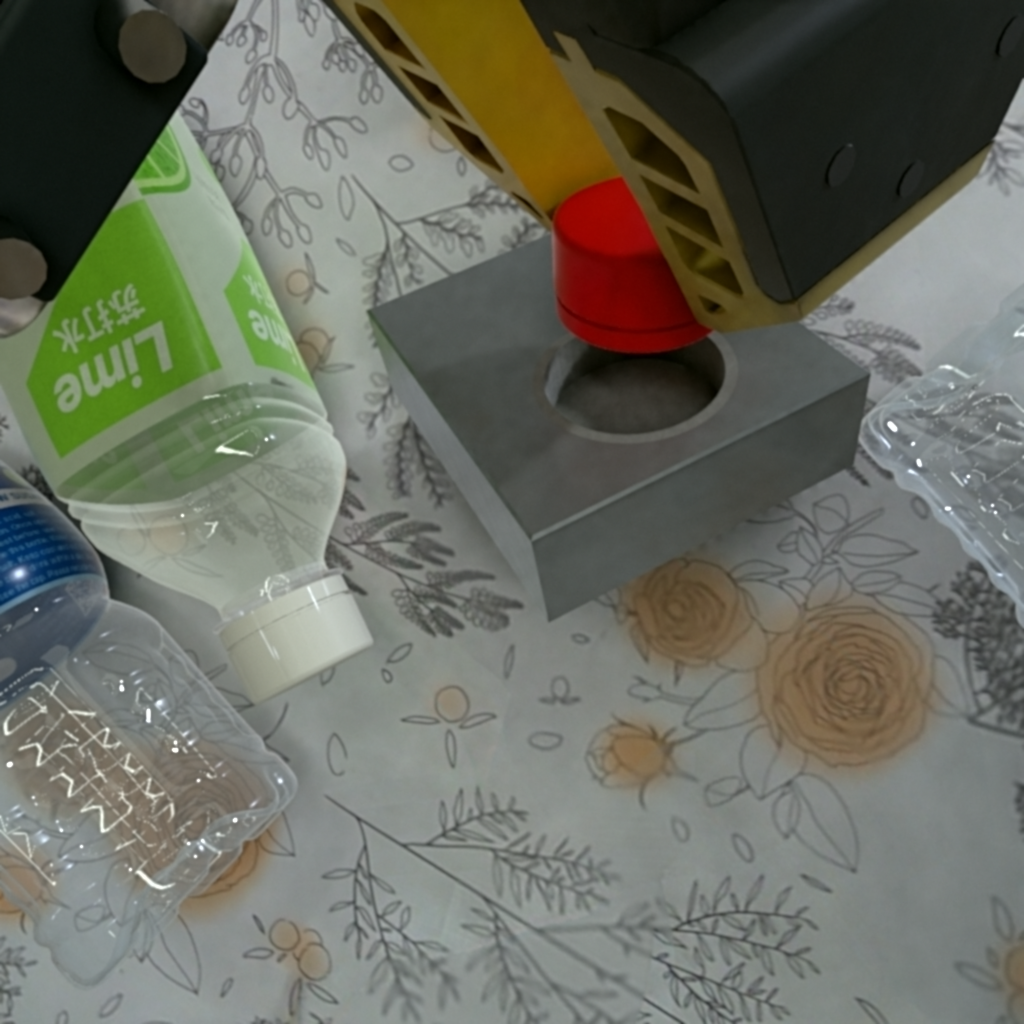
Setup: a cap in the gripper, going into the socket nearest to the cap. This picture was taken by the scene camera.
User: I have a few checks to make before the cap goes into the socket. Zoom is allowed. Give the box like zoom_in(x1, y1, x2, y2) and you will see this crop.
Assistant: zoom_in(500, 170, 820, 490)
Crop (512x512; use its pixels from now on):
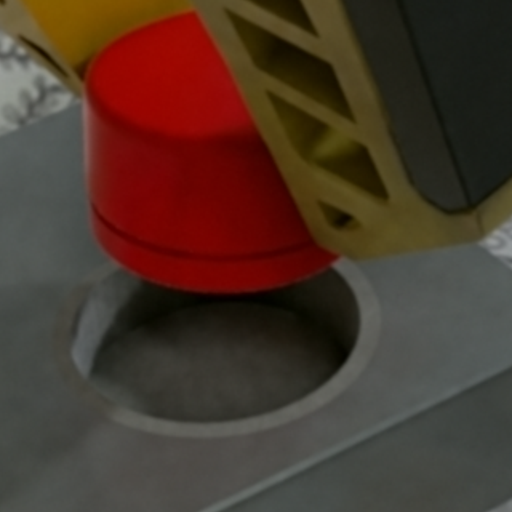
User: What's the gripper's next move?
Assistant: Tilt the cap's back end 4 deg left and 3 deg to the near side, pivoting on its leading end. Shift the cap 2 mm left and 5 mm to the near side. Then slide it straight in.
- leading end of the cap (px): (227, 212)
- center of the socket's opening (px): (212, 323)
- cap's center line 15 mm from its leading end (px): (229, 82)
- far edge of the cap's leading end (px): (221, 141)
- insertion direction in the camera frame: [0.16, 0.66, 0.74]
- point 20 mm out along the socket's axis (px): (202, 169)
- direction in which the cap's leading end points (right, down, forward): [0.09, 0.69, 0.71]
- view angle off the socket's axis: 50 deg
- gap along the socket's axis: 11 mm
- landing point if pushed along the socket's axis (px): (231, 290)
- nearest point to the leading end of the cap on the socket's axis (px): (207, 244)
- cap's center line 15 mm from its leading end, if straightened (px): (220, 87)
